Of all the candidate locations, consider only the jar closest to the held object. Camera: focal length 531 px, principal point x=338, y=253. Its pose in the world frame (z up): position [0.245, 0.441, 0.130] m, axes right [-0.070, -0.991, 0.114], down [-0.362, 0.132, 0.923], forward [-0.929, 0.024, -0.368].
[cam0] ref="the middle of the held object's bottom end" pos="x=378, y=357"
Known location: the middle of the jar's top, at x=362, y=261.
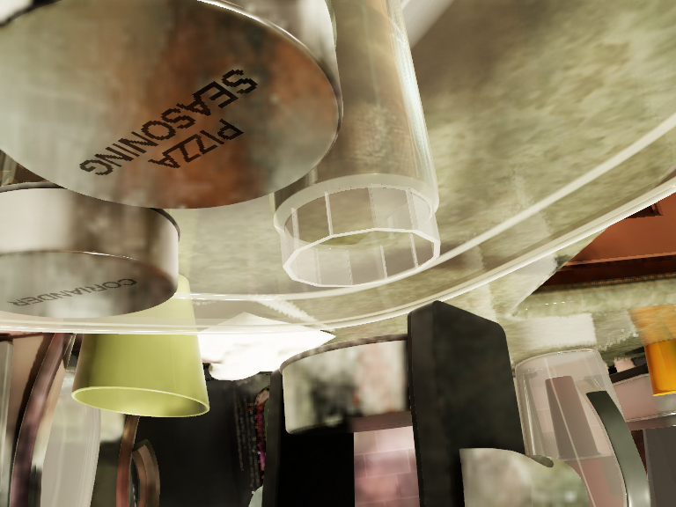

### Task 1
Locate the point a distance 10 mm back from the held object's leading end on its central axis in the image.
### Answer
x=384, y=403

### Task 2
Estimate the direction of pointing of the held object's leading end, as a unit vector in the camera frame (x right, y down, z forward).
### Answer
[-0.10, -0.92, 0.38]

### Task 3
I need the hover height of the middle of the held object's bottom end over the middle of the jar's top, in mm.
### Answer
23 mm

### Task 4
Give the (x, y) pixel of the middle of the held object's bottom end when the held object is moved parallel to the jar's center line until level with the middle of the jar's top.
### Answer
x=365, y=264

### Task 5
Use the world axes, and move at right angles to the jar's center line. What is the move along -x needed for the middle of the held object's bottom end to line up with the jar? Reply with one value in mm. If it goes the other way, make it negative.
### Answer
-2

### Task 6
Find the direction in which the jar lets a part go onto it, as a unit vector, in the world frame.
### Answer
[0.00, 0.00, -1.00]

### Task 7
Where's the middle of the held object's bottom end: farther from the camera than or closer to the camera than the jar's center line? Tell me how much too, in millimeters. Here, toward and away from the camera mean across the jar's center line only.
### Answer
farther, 2 mm

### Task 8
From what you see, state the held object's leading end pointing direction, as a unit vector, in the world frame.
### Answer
[-0.01, -0.01, -1.00]

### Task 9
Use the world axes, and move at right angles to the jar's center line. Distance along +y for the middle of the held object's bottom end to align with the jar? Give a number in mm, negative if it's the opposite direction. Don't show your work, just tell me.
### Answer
1

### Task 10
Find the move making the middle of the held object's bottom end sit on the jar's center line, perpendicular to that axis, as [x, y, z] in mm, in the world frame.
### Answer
[2.1, 0.6, 0.0]

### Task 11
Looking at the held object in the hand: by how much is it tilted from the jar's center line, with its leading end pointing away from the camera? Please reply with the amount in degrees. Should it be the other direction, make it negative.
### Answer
1
